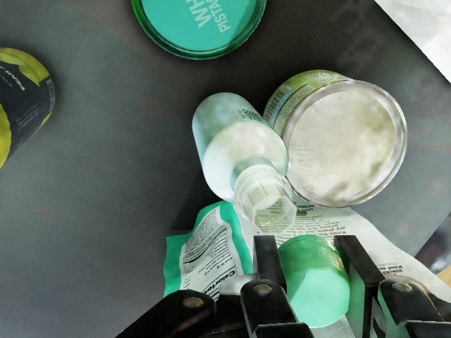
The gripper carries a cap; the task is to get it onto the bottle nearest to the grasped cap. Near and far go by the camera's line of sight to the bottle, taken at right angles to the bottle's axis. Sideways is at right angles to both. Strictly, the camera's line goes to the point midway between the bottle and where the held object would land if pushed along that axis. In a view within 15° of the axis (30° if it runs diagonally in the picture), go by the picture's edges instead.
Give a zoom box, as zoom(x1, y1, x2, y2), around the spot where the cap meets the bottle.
zoom(200, 158, 380, 338)
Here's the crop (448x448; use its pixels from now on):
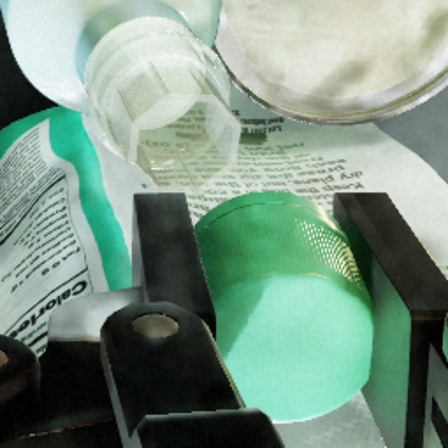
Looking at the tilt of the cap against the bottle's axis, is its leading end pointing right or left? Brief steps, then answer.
Leading end at (264, 264)
10 mm back along its center line: (275, 305)
If it were straight, that would be at (286, 303)
The difference has a component of 10.5 px left
At about 7.38 px/mm, that's 10.5 / 7.38 = 1.4 mm
Its tail end leans asin(1.4 / 10) = 8° that way, so its leading end points right
Final answer: Right
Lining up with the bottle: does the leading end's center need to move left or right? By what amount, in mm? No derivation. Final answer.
Left, 1.8 mm
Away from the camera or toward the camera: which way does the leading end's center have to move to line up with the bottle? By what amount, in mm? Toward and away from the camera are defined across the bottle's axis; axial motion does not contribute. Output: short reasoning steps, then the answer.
Leading end at (264, 264), bottle at (184, 145)
Gap along the axis ≈ 32.8 mm
Pushed straight on, it lands at (206, 163)
Its miss has a component of 26.6 px away from the camera
Scale that way ≈ 5.18 px/mm
Offset = 26.6 / 5.18 = 5.1 mm
Final answer: Toward, 5.1 mm
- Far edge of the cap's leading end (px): (298, 327)
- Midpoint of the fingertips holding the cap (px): (259, 255)
